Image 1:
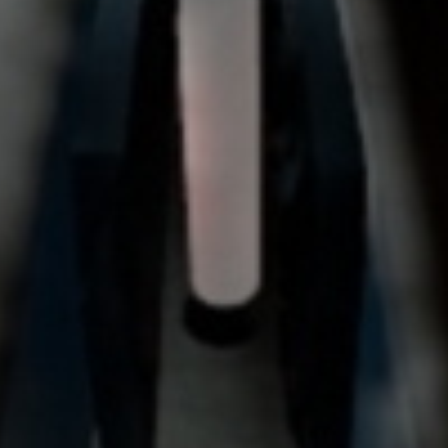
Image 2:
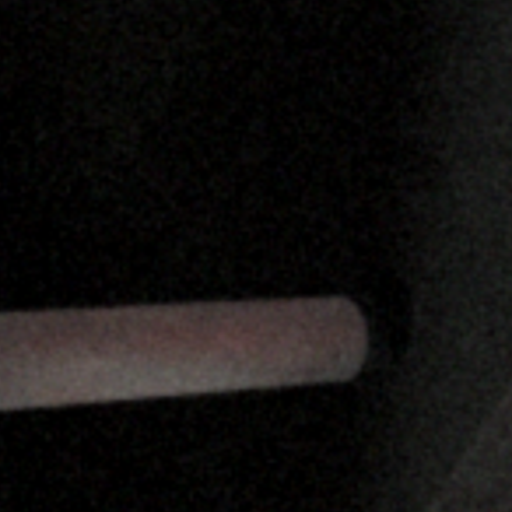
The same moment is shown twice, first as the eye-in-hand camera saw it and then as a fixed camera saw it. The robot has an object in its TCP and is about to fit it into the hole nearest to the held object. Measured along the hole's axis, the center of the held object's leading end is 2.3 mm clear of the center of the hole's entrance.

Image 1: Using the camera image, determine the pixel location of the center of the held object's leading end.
(225, 284)
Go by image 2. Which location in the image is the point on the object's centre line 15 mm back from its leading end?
(175, 349)
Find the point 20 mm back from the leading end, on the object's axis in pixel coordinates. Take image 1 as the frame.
(221, 136)
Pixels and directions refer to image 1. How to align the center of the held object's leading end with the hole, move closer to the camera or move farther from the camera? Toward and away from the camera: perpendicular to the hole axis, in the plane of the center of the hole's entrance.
Closer
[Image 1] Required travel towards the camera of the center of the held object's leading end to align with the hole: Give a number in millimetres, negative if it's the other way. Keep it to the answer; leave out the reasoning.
2.2
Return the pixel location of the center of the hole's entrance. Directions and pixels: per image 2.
(382, 318)
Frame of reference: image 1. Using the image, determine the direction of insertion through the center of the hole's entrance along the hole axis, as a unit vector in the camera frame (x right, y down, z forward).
[0.01, 0.78, 0.62]
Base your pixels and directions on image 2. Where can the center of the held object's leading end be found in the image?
(347, 337)
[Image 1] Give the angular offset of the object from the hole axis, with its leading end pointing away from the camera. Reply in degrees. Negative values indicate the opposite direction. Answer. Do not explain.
-4
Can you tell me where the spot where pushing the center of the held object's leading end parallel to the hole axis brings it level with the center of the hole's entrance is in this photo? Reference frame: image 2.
(371, 337)
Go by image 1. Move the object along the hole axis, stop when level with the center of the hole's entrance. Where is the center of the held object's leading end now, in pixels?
(225, 297)
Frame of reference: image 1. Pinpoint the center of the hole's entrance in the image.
(222, 314)
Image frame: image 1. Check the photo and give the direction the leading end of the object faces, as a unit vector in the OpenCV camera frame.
[0.02, 0.82, 0.57]
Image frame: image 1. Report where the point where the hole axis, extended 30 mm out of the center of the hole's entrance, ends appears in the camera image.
(218, 99)
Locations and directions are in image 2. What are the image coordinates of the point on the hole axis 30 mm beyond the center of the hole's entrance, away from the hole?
(22, 315)
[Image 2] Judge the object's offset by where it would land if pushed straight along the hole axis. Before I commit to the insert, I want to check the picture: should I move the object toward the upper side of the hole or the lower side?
Move it toward the upper side in the picture.
